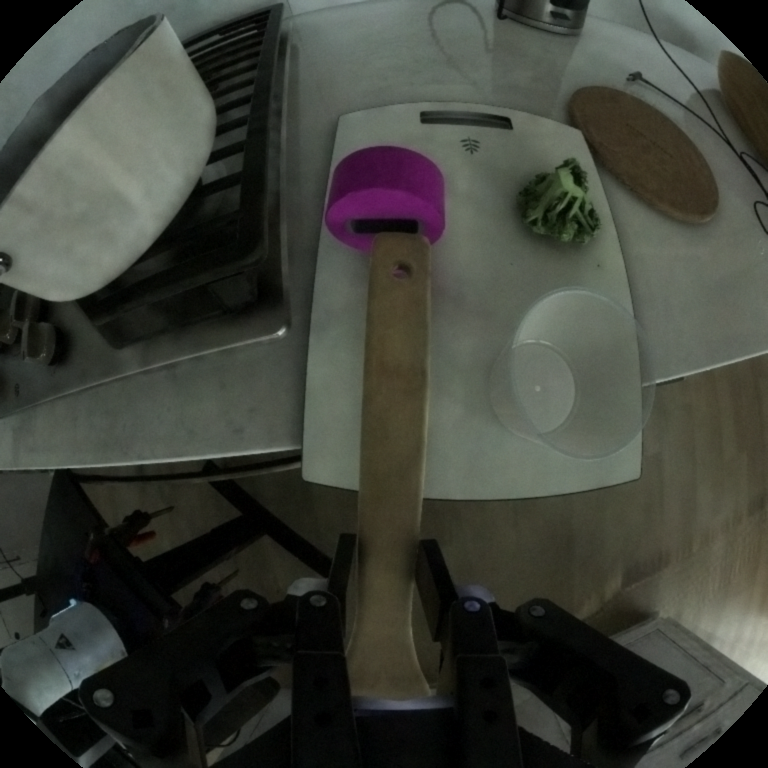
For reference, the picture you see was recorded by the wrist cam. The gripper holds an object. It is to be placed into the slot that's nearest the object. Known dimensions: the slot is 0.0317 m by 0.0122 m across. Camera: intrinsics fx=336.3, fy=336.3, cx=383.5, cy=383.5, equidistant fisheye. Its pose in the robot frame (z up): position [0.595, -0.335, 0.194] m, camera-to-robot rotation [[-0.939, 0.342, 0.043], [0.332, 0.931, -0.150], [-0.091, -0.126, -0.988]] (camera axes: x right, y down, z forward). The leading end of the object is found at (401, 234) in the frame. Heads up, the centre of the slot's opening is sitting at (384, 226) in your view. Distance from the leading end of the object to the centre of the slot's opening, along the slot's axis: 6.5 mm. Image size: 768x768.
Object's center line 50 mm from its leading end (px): (397, 341)
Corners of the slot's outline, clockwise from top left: (348, 219), (418, 219), (418, 234), (353, 233)
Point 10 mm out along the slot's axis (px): (383, 244)
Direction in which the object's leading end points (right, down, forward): [0.05, -0.99, 0.13]
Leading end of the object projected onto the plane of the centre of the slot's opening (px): (402, 223)
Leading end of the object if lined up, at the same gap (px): (383, 238)
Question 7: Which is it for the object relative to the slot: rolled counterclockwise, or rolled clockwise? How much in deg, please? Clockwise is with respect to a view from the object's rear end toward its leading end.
Clockwise, 7°
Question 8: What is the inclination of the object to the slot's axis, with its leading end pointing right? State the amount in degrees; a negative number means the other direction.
-1
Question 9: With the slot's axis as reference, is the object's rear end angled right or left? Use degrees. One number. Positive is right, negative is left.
1
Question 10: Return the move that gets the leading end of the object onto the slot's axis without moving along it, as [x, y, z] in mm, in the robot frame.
[7.8, -3.4, -3.2]
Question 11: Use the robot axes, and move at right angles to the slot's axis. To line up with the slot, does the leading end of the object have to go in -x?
No
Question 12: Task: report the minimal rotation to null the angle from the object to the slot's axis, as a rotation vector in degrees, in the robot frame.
[0, 0, -1]
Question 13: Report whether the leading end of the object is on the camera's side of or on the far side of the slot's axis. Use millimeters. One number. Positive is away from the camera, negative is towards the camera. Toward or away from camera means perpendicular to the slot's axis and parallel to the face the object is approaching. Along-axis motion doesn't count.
-4
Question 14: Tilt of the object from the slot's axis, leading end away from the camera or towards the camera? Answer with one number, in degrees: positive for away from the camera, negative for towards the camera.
0
